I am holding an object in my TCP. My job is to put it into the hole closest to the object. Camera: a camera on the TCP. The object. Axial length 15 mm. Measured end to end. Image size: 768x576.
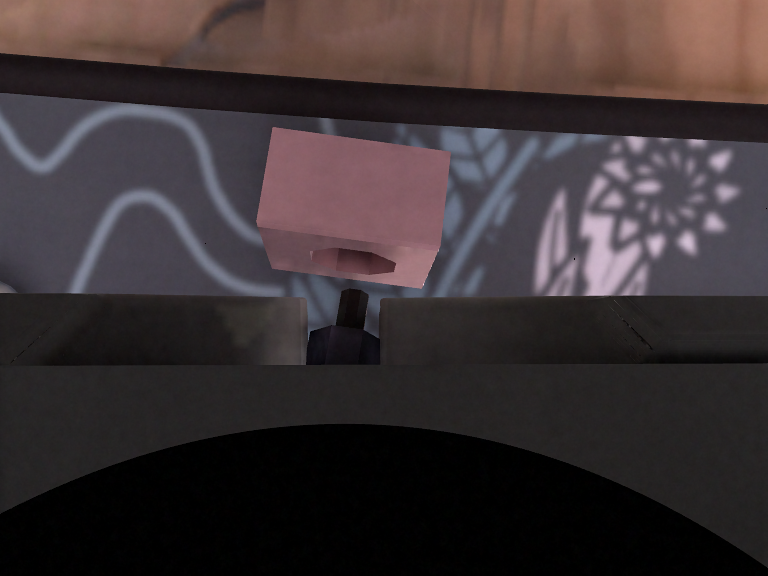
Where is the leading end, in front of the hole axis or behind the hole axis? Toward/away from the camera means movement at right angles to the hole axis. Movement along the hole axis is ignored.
behind
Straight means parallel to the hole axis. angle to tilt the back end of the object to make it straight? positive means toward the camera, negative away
-14°
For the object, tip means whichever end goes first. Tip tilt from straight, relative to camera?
14° away from the camera.
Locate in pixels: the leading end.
(355, 295)
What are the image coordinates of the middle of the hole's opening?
(352, 261)
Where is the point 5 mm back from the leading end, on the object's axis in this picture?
(349, 329)
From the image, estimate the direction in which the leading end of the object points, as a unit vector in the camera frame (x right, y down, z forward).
[0.13, -0.87, 0.47]
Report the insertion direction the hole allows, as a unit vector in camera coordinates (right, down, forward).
[0.12, -0.96, 0.24]
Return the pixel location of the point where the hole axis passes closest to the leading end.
(349, 284)
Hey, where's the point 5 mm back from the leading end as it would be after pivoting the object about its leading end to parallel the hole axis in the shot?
(350, 331)
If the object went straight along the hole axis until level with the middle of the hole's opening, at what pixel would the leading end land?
(358, 274)
